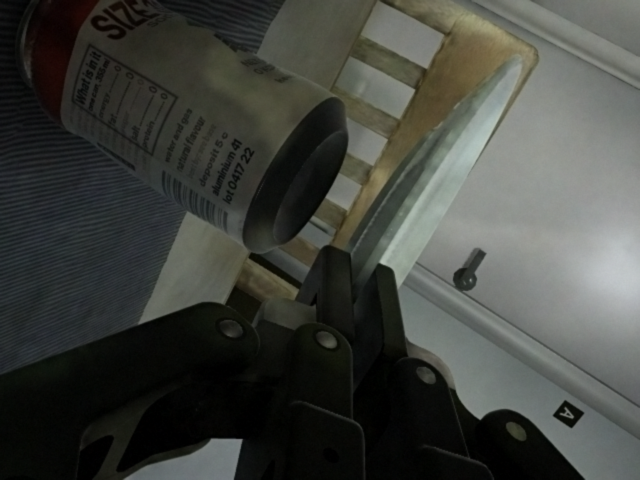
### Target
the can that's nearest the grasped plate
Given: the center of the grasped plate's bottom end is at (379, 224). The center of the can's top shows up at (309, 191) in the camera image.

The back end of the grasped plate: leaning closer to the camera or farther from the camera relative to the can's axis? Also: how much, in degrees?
0°
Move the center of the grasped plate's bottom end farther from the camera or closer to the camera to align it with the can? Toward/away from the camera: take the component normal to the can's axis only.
Farther
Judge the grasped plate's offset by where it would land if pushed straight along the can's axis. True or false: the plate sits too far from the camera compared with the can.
False
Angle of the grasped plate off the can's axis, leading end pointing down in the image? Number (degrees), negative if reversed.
1
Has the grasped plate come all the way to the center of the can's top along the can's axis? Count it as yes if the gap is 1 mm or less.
No
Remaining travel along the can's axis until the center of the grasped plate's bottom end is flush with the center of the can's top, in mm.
30 mm
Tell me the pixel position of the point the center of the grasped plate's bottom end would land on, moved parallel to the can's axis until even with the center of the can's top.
(309, 179)
